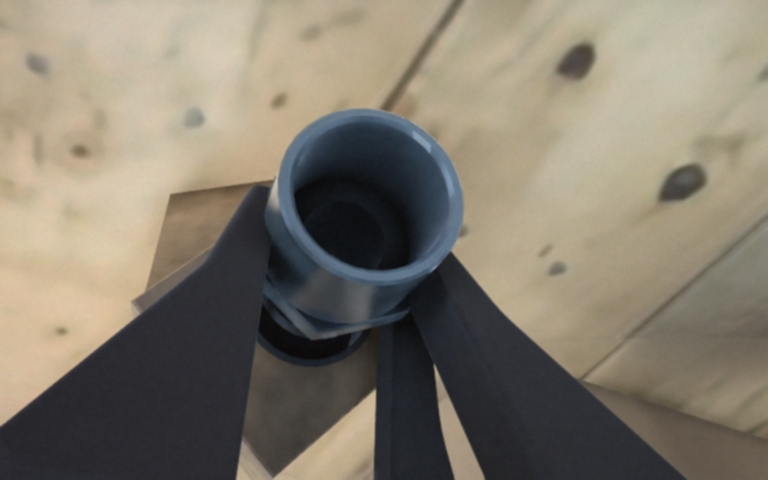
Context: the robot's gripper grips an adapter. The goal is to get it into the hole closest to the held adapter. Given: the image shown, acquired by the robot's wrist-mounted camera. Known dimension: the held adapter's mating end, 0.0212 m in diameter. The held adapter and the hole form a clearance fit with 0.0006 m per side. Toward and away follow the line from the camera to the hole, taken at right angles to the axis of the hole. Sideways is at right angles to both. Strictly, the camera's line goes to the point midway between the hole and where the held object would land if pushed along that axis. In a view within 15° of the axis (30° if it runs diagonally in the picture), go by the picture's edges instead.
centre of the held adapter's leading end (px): (315, 284)
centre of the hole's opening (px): (310, 298)
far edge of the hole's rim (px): (337, 249)
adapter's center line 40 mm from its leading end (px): (370, 198)
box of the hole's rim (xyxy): [248, 241, 370, 359]
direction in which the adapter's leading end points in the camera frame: [-0.26, 0.34, 0.90]
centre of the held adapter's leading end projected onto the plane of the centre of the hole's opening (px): (312, 289)

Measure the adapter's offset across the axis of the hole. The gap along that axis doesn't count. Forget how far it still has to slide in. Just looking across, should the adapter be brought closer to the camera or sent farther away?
closer

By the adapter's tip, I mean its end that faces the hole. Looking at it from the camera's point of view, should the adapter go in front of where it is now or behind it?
front

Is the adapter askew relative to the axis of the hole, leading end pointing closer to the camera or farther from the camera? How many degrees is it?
farther, 1°

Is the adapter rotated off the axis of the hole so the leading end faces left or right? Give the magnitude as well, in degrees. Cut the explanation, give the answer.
left, 1°
